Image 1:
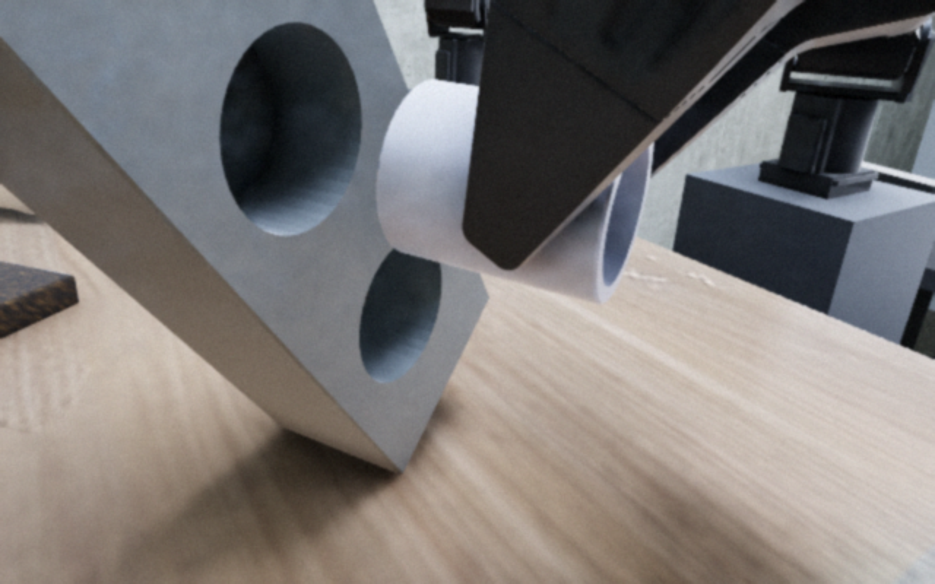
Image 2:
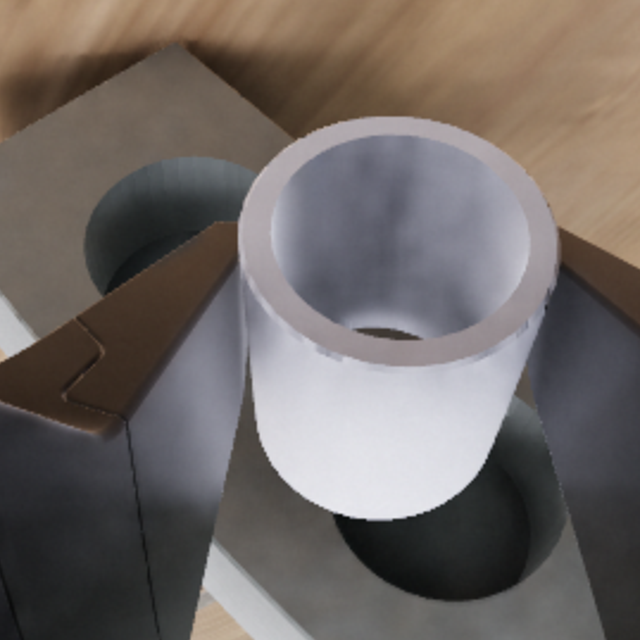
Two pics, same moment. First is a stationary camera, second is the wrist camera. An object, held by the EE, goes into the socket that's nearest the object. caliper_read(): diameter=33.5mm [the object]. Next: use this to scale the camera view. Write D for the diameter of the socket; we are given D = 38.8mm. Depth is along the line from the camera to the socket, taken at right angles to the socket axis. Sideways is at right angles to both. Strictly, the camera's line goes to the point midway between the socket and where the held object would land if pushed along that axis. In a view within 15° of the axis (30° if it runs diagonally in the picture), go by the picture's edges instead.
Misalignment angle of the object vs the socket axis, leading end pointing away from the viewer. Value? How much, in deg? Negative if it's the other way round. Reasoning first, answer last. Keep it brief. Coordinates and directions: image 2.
If it were straight, the object would be seen about 26° from end-on
It's seen about 27° from end-on
Its back end leans 27 - 26 = 1° away from the viewer, so its leading end points toward the viewer
Final answer: -1
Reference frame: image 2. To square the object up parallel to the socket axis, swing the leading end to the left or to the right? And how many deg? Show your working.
Leading end at (376, 408)
30 mm back along its center line: (393, 287)
If it were straight, that would be at (407, 294)
The difference has a component of 15.8 px to the left
At about 8.91 px/mm, that's 15.8 / 8.91 = 1.8 mm
Its back end leans asin(1.8 / 30) = 3° that way, so its leading end points to the right
Final answer: 3 degrees left
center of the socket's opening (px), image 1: (299, 133)
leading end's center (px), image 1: (421, 168)
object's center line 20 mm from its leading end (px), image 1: (516, 188)
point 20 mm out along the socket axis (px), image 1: (388, 148)
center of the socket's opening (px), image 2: (451, 482)
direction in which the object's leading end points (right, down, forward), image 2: [-0.02, 0.67, 0.74]
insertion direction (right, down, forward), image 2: [-0.07, 0.65, 0.76]
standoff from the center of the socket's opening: 18.9 mm
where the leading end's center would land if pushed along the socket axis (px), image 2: (362, 458)
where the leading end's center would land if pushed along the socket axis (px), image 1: (343, 154)
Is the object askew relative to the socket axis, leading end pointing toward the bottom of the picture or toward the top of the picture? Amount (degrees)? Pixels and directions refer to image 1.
2 degrees up
